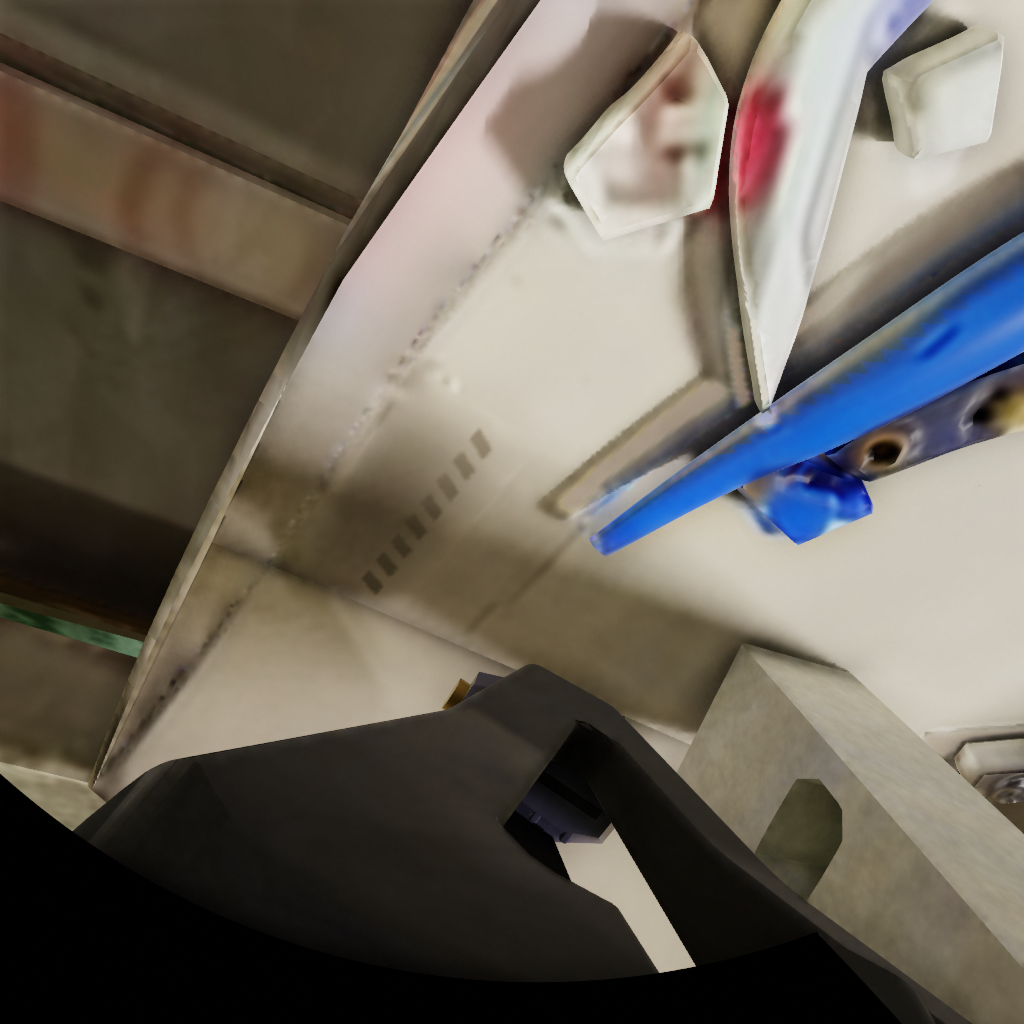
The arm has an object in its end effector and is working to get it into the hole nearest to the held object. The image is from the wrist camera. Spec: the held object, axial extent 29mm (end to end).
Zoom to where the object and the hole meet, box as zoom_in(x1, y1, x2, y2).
zoom_in(424, 424, 1024, 1024)
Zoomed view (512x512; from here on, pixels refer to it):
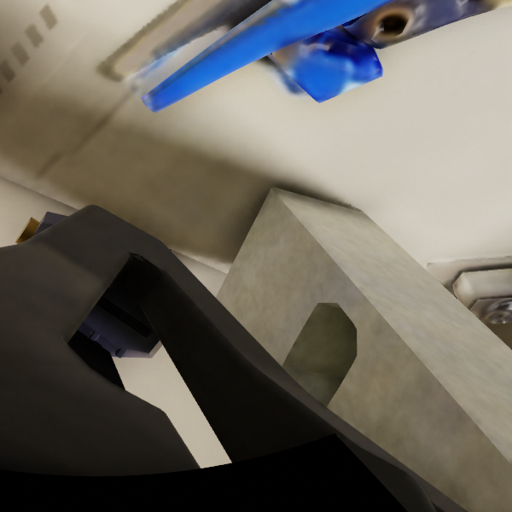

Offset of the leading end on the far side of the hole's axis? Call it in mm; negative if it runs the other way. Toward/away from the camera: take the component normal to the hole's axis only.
+5.1

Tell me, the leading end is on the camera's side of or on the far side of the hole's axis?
far side

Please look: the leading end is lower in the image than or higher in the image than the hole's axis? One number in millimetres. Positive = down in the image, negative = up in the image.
-0.2

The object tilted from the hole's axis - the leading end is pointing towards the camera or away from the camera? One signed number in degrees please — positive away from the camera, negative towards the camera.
-7

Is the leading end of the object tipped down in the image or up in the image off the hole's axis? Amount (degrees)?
21 degrees down

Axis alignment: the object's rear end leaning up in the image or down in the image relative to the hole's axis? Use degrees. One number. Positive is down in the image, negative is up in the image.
-21
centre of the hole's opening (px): [317, 360]
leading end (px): [169, 328]
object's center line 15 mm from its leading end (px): [92, 276]
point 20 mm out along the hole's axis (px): [210, 338]
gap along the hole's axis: 24.5 mm
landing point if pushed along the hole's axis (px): [296, 355]
